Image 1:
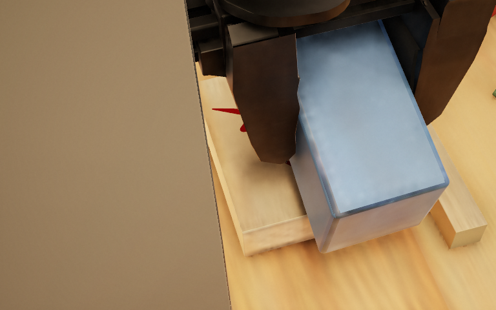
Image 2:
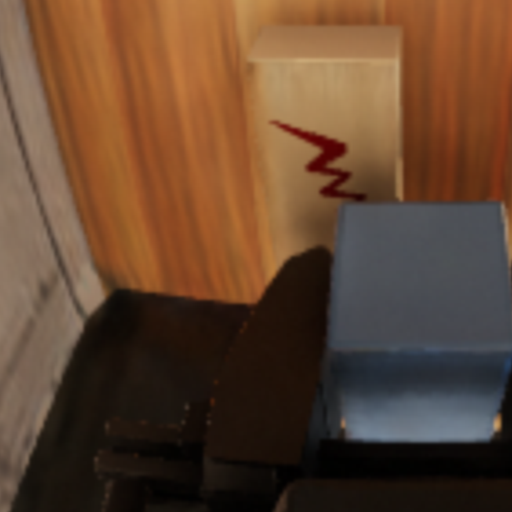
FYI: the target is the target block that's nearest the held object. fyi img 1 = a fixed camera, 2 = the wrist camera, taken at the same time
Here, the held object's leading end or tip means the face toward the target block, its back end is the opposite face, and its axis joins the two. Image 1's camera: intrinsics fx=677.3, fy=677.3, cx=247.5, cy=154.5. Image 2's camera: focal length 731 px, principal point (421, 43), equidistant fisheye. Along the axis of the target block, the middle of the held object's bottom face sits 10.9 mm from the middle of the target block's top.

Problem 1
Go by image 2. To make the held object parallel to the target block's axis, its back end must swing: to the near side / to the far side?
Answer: near side

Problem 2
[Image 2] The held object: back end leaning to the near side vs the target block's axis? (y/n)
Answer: no

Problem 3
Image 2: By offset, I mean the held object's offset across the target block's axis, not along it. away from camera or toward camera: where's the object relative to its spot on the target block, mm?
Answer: away from camera, 14.0 mm

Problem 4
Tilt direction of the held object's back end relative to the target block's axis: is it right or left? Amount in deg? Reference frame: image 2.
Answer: 1.5° right
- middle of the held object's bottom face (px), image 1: (335, 142)
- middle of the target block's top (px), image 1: (259, 139)
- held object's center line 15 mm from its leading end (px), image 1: (344, 120)
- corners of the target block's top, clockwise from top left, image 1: (191, 81), (274, 61), (338, 207), (242, 234)
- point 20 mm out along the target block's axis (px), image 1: (258, 97)
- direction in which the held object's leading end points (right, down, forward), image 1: [-0.04, 0.37, 0.93]
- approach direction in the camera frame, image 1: [0.04, 0.58, 0.81]
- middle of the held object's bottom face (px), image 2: (418, 283)
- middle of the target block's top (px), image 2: (330, 190)
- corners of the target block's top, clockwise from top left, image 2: (244, 58), (399, 60), (402, 293), (278, 289)
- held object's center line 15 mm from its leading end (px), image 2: (418, 349)
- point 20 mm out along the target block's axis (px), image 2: (319, 257)
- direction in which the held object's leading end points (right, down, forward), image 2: [0.00, -0.66, 0.75]
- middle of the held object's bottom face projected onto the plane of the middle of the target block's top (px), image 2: (419, 247)
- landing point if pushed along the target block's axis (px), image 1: (333, 164)

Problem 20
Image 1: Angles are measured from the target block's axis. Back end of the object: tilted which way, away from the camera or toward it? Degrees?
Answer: Toward the camera, 13.5°
